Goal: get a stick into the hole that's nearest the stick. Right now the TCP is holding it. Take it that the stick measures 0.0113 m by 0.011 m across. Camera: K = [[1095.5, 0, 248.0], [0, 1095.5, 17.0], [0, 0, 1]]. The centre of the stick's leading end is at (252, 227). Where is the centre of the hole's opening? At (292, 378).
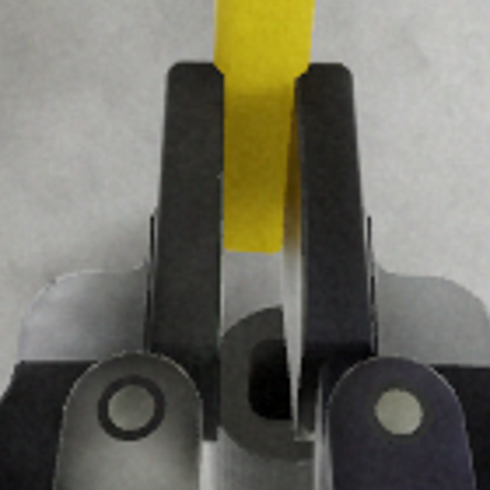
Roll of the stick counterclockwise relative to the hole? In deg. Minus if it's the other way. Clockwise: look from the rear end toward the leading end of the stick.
-1

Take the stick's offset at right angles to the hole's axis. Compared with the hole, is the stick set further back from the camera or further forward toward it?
Further back

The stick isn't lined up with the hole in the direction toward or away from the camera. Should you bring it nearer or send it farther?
Nearer

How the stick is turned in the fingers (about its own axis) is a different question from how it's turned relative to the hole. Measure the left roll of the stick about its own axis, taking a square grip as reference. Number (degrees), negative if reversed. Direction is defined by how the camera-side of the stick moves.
4
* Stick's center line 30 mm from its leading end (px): (261, 72)
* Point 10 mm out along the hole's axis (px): (295, 341)

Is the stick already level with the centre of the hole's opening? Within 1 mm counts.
No
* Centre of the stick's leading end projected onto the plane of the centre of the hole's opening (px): (249, 343)
